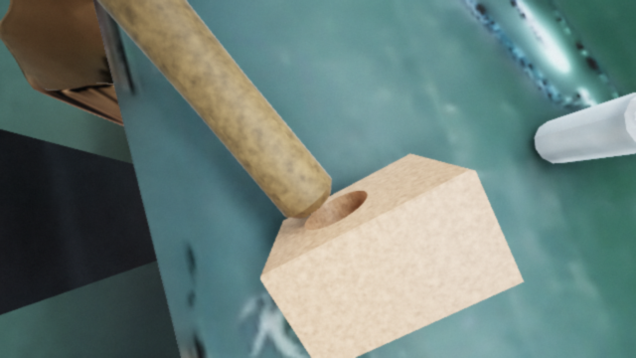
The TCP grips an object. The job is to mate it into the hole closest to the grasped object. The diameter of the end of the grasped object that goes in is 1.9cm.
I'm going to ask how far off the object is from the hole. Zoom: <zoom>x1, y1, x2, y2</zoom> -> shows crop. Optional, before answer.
<zoom>220, 0, 550, 330</zoom>
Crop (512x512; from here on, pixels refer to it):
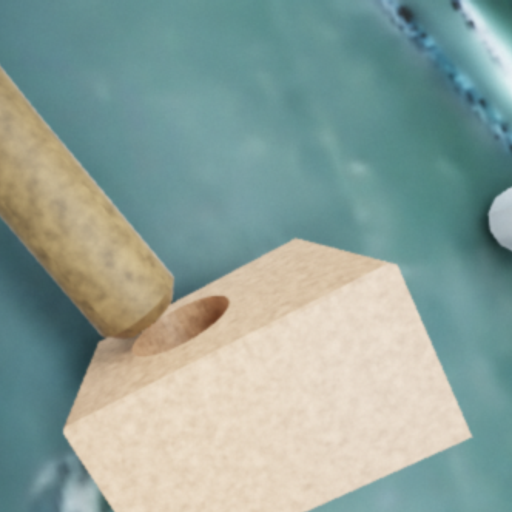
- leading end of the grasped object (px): (145, 315)
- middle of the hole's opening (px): (179, 324)
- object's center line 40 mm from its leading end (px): (10, 155)
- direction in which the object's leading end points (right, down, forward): [0.62, 0.75, 0.24]
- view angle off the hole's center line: 73°
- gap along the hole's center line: 4 mm
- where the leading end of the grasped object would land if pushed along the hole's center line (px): (155, 331)

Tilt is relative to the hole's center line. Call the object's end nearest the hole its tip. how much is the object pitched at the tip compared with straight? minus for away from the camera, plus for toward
-4°

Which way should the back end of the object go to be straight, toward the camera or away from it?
Away from the camera, by 4°.

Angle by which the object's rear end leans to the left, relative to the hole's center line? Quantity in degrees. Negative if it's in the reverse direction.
10

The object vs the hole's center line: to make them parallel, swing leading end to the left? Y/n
yes

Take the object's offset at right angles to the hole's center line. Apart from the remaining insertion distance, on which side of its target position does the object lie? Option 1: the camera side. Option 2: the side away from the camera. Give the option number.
2

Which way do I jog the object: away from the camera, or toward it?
toward
